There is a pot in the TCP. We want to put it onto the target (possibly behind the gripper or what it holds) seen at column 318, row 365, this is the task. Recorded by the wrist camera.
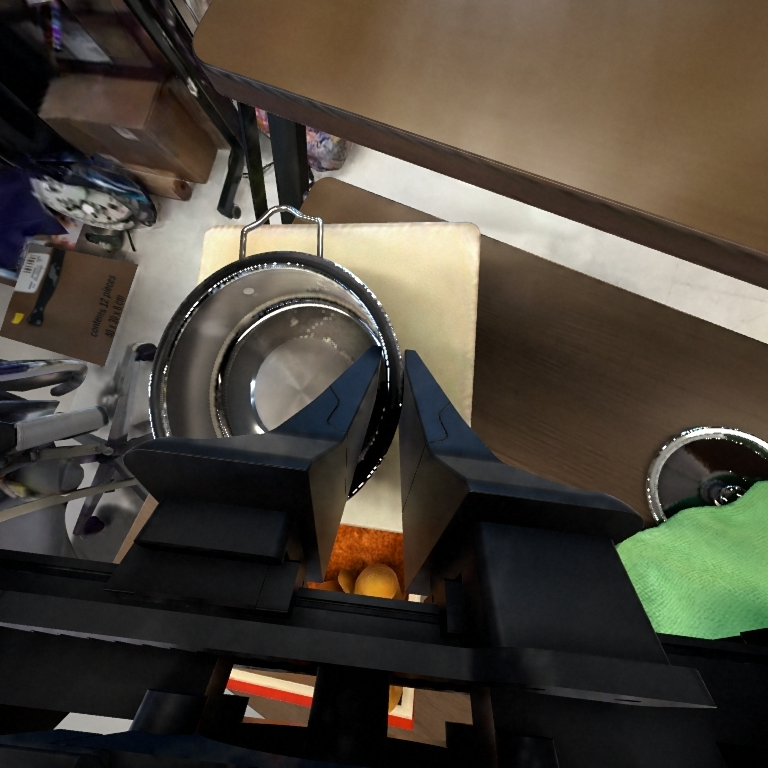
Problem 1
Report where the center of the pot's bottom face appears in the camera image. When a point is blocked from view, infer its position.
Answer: [303, 390]
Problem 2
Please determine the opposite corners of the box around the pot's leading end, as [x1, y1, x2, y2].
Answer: [221, 300, 394, 485]
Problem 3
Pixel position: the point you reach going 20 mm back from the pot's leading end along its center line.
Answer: [279, 386]
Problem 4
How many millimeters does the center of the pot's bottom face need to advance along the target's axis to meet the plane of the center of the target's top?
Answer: 9.6 mm
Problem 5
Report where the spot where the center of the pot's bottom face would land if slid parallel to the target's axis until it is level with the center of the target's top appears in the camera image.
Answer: [311, 391]
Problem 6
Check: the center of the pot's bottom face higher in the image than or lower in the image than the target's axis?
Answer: lower
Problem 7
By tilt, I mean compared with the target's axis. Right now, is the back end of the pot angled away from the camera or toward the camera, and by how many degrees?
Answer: Away from the camera, 3 degrees
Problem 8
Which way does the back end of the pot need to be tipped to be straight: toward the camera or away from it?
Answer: The back end needs to be tipped toward the camera.
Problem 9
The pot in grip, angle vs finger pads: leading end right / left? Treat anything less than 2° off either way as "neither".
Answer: right
